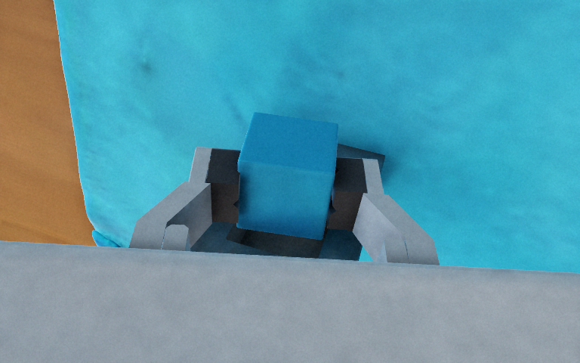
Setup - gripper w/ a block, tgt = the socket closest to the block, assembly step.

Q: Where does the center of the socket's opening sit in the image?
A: (282, 222)
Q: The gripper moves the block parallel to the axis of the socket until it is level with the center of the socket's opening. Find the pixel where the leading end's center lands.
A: (282, 218)
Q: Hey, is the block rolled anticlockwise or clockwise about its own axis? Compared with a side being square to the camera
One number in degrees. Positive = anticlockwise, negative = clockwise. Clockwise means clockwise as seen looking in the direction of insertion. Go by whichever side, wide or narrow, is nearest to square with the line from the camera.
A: -2.8
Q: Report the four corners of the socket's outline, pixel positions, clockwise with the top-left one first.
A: (255, 185), (335, 207), (315, 265), (225, 239)
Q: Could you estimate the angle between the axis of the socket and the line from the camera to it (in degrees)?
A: 45.1°
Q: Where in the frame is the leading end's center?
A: (284, 206)
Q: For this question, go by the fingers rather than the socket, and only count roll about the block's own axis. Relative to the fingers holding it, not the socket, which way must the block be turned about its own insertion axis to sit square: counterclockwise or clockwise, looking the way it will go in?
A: Counterclockwise
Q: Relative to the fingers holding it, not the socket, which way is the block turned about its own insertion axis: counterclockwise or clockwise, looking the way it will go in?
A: Clockwise
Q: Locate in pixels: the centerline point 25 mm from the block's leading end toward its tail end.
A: (290, 149)
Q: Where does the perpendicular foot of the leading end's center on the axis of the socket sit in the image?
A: (284, 210)
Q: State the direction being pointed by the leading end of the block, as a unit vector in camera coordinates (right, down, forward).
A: [-0.09, 0.75, 0.66]
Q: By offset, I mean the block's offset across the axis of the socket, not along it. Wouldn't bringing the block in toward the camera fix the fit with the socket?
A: Yes
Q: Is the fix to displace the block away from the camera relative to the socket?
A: No
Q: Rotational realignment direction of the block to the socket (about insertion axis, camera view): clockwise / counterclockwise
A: clockwise
